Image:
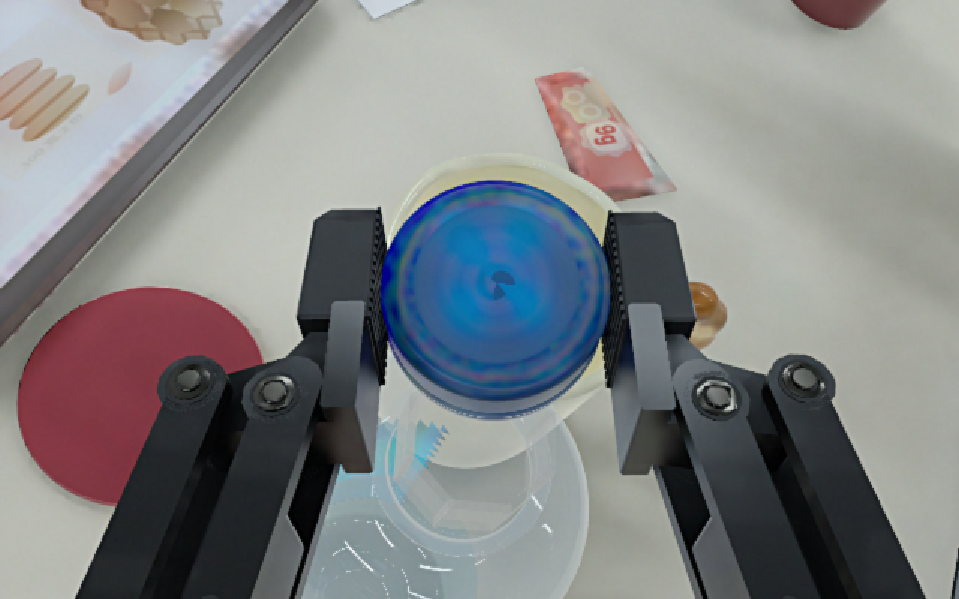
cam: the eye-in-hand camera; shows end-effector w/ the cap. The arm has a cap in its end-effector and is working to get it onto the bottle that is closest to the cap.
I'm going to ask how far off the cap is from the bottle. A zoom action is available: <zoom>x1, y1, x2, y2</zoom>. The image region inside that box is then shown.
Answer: <zoom>180, 70, 670, 560</zoom>
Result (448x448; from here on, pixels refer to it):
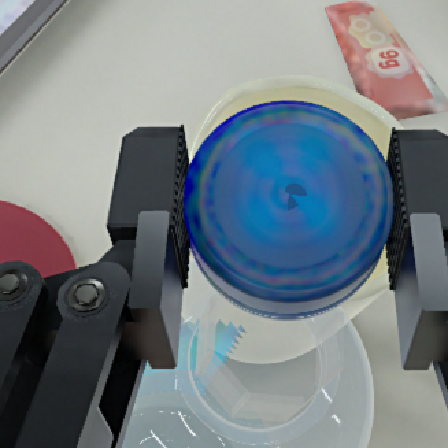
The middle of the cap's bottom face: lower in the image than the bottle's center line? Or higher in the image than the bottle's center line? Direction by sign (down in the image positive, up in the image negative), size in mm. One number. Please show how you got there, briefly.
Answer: Lower end at [285, 226], bottle at [277, 332]
Gap along the axis ≈ 15.1 mm
Pushed straight on, it lands at [265, 261]
Its miss has a component of 70.1 px up in the image
Scale that way ≈ 5.29 px/mm
Offset = 70.1 / 5.29 = 13.3 mm
Answer: -13.3
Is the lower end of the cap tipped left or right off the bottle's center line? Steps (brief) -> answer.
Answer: Lower end at [285, 226]
10 mm back along its center line: [287, 208]
If it were straight, that would be at [301, 198]
The difference has a component of 13.4 px left
At about 6.4 px/mm, that's 13.4 / 6.4 = 2.1 mm
Its top leans asin(2.1 / 10) = 12° that way, so its lower end points right
Answer: Right
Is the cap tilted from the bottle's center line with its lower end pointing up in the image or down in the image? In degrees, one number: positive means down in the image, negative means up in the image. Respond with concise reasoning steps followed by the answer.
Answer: Lower end at [285, 226]
10 mm back along its center line: [287, 208]
If it were straight, that would be at [301, 198]
The difference has a component of 10.5 px down in the image
At about 5.81 px/mm, that's 10.5 / 5.81 = 1.8 mm
Its top leans asin(1.8 / 10) = 10° that way, so its lower end points up in the image
Answer: -10
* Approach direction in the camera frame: [-0.23, 0.45, 0.87]
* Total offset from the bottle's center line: 13.4 mm
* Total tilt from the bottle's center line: 16°
